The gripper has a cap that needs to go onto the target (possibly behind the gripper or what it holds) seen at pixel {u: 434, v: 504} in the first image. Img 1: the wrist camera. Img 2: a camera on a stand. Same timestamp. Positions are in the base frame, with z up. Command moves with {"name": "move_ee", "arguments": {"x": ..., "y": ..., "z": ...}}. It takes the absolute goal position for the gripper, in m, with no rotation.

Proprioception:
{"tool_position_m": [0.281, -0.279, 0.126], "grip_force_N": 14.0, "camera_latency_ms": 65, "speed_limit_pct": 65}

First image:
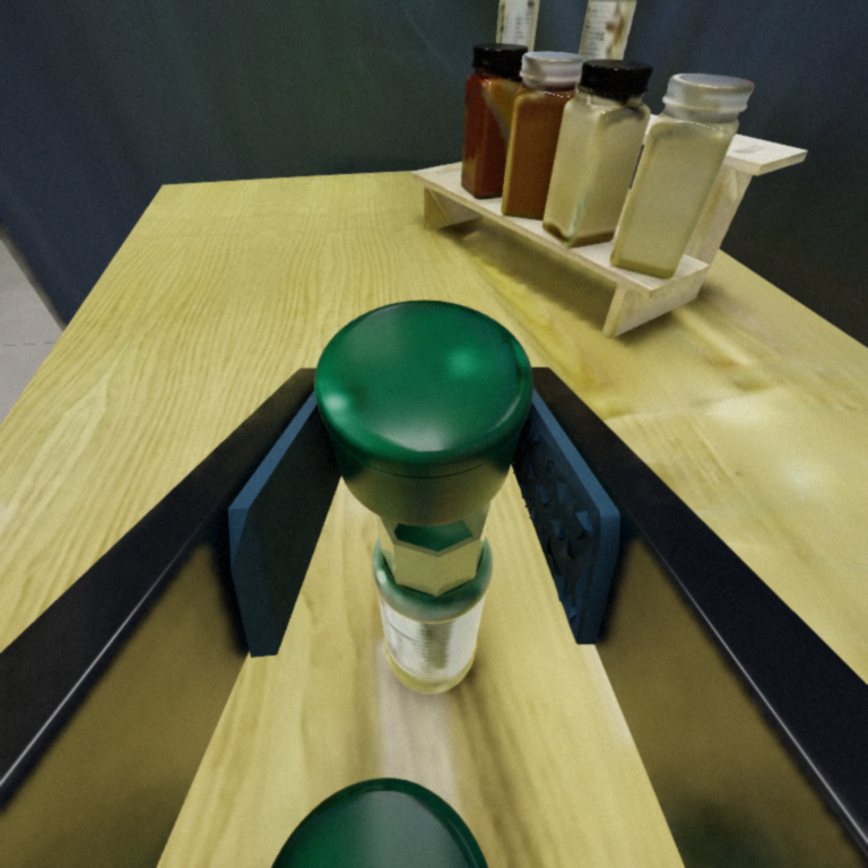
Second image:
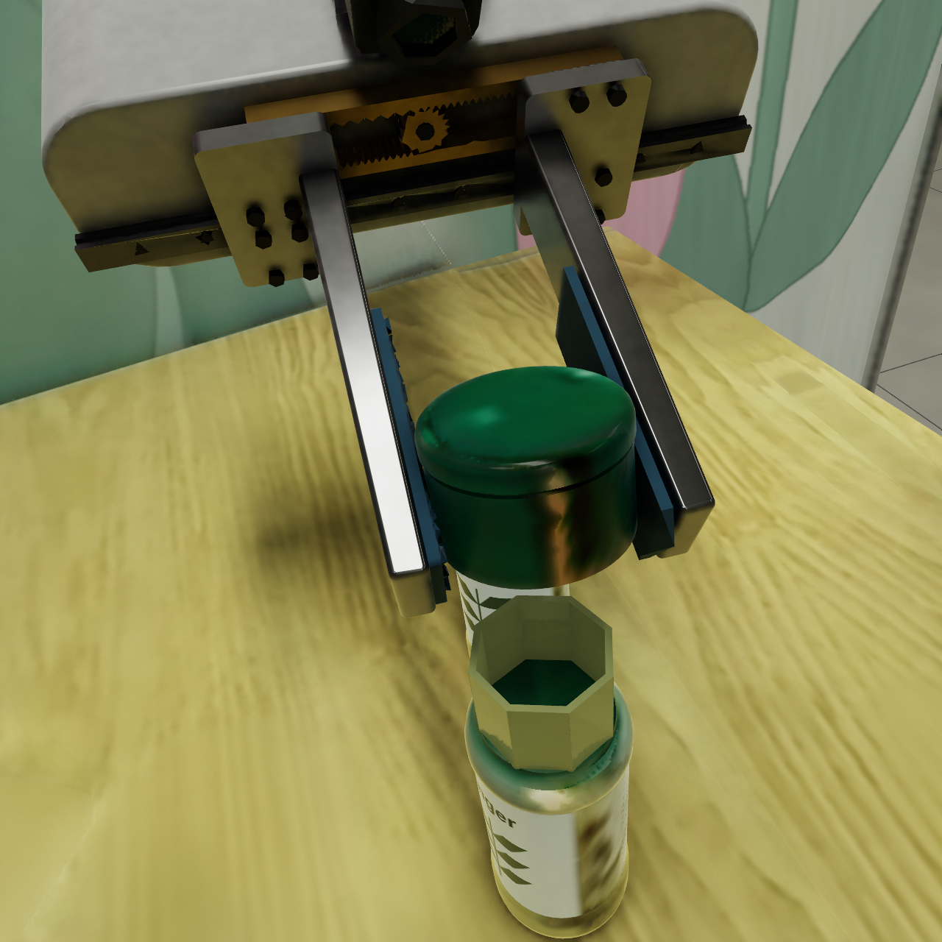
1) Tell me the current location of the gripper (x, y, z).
[0.281, -0.279, 0.126]
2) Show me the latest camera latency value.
65 ms
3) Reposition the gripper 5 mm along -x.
{"name": "move_ee", "arguments": {"x": 0.276, "y": -0.279, "z": 0.126}}
